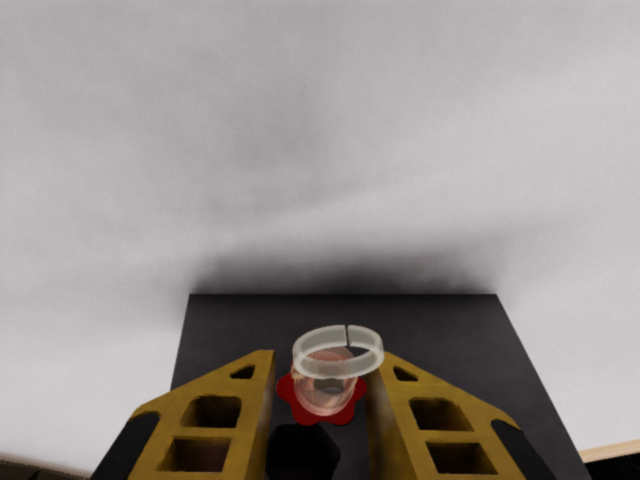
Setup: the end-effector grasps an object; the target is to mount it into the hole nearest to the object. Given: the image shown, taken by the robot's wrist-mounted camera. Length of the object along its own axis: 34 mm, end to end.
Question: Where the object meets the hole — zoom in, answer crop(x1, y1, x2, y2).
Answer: crop(150, 160, 470, 480)
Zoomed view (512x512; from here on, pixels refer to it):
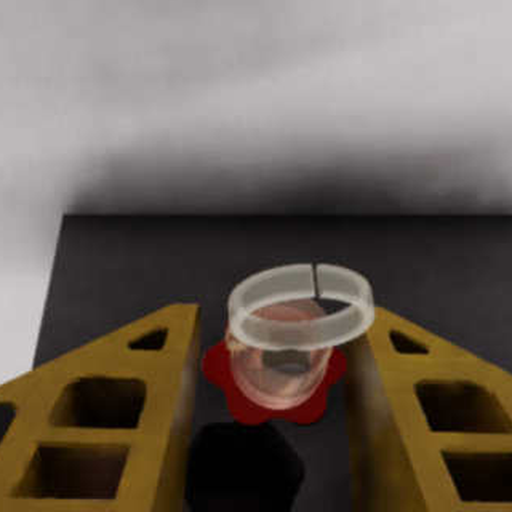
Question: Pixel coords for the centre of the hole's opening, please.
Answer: (239, 473)
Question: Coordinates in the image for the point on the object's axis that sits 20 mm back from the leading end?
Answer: (296, 321)
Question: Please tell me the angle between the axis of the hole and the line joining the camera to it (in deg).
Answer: 22
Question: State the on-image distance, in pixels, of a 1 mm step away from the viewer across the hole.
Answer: 5.4
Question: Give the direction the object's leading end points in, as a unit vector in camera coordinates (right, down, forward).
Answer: [-0.17, 0.63, 0.76]
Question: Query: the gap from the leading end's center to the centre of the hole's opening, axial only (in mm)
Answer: 27.6
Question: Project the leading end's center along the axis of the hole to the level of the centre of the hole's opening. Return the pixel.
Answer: (260, 441)
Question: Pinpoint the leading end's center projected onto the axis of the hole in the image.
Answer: (249, 403)
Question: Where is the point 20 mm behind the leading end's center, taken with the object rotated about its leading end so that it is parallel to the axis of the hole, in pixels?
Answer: (284, 301)
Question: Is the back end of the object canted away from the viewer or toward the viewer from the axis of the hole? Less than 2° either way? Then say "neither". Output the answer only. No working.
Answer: Toward
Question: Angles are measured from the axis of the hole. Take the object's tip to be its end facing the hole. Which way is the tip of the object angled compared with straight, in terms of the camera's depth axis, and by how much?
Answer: Away from the camera, 9°
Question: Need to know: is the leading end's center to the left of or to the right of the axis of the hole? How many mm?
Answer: 3.0 mm right
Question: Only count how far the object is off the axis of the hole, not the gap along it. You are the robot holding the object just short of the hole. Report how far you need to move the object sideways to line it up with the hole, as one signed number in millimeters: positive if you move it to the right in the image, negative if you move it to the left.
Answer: -3.0 mm
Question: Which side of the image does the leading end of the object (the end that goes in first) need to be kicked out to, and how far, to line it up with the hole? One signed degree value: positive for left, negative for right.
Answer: -6°
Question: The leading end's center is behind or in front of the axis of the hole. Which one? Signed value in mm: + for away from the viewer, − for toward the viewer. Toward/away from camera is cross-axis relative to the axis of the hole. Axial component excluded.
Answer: 6.7
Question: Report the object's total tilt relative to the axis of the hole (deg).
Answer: 10
